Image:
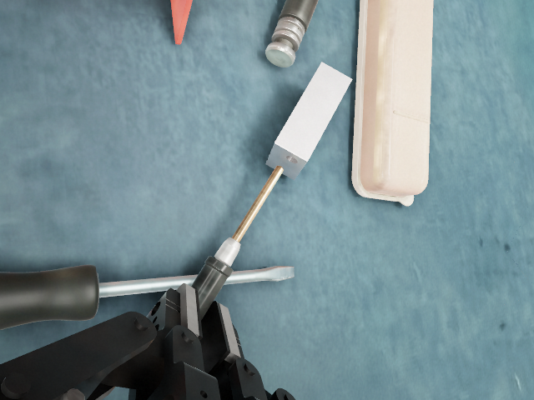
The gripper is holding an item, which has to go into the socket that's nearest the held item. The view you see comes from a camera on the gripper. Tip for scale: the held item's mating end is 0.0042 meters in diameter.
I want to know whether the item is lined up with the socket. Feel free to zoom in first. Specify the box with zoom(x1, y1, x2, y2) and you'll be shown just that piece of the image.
zoom(220, 130, 320, 230)
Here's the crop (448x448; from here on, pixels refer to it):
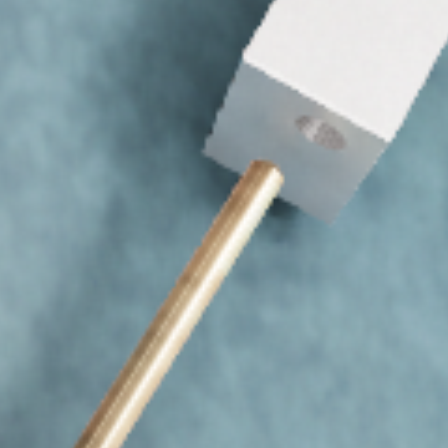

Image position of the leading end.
(272, 164)

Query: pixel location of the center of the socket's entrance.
(321, 133)

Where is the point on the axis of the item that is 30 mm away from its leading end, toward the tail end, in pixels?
(134, 385)

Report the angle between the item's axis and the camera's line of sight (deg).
71°

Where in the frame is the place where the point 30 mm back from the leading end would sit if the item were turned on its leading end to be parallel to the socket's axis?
(145, 387)

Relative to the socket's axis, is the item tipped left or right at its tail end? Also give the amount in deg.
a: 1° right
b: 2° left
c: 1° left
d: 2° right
b

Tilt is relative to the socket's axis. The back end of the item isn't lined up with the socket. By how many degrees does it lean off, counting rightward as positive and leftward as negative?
-2°

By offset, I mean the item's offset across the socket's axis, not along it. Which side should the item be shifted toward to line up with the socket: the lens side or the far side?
the lens side

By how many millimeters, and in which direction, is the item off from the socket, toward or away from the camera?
5 mm away from the camera
